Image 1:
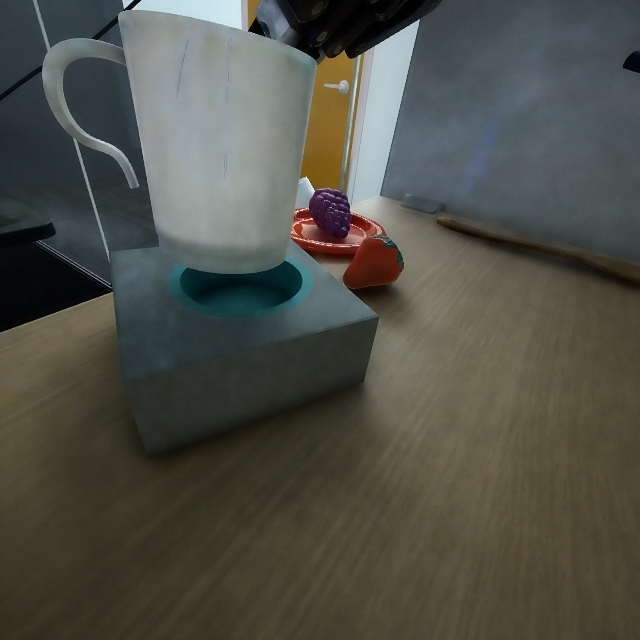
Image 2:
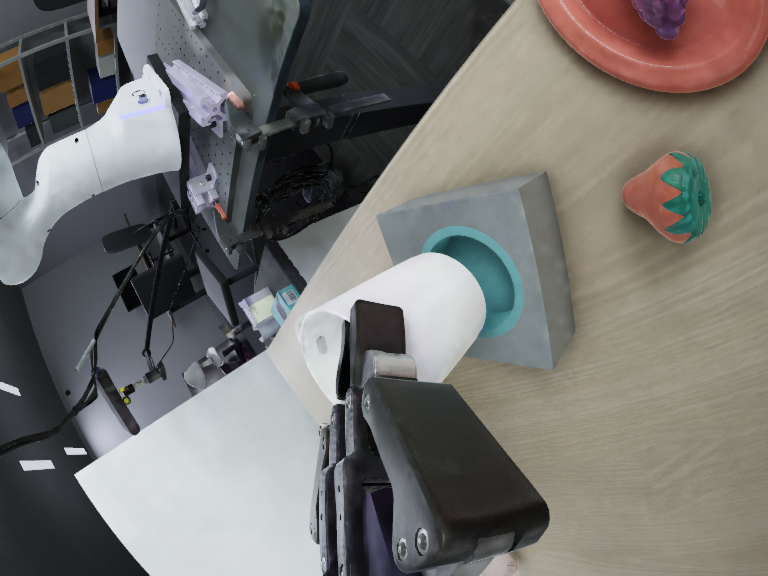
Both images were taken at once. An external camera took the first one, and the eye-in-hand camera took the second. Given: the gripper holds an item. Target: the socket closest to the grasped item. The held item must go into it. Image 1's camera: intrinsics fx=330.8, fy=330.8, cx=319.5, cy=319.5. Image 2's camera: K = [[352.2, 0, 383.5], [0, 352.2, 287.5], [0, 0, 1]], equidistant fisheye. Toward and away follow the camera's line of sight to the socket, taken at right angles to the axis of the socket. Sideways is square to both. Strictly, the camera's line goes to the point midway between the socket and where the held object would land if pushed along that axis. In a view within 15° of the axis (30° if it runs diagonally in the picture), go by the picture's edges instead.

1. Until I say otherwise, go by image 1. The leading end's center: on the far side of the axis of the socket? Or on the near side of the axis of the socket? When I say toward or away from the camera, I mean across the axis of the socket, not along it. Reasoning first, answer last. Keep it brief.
Image 1: leading end at [226, 248], socket at [243, 277]
Image 2: leading end at [441, 300], socket at [467, 285]
Let g be the gap along the axis, d the offset away from image 1's camera, and s the offset to the right in image 1
s ≈ -8.2 mm
In image 1 it looks 15.1 mm out along the axis: 0.88 g + 0.47 d + 0.01 s = 15.1
In image 2 it looks 18.9 mm out along the axis: 0.69 g - 0.54 d - 0.48 s = 18.9
Solving: g = 19.1 mm, d = -3.4 mm
Answer: Near side
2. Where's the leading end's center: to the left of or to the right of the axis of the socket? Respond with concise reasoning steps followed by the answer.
Leading end at [226, 248], socket at [243, 277]
Gap along the axis ≈ 19.0 mm
Pushed straight in, it lands at [228, 280]
Its miss has a component of 15.1 px left
Scale that way ≈ 1.83 px/mm
Offset = 15.1 / 1.83 = 8.3 mm
Answer: Left
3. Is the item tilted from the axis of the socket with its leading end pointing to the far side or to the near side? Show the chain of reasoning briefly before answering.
If it were straight, the item would be seen about 67° from end-on
It's seen about 70° from end-on
Its tail end leans 70 - 67 = 3° to the far side, so its leading end points to the near side
Answer: Near side
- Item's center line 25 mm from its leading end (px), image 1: [226, 198]
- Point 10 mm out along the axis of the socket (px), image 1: [242, 261]
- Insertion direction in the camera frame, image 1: [-0.10, 0.82, 0.57]
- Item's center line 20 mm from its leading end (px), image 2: [423, 315]
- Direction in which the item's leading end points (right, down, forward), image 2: [0.63, -0.43, 0.65]
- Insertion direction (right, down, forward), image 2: [0.68, -0.45, 0.58]
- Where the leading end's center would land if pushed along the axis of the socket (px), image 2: [457, 286]
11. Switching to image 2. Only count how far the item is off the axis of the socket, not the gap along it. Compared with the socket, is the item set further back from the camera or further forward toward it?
Further back
